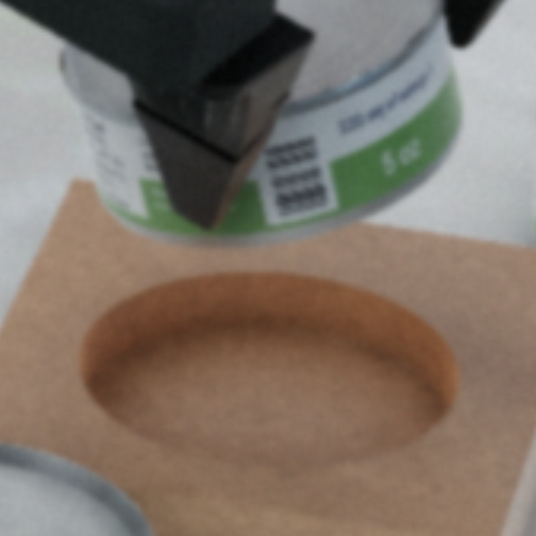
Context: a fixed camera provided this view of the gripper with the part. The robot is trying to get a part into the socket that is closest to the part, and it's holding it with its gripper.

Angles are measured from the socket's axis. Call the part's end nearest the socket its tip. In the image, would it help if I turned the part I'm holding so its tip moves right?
No

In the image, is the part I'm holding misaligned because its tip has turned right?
Yes

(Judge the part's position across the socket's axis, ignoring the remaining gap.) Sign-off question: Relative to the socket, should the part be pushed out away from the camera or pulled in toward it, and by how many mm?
In toward the camera, 16.0 mm

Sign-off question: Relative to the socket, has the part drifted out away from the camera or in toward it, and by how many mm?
Out away from the camera, 16.0 mm

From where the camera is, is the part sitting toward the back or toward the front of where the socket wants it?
back
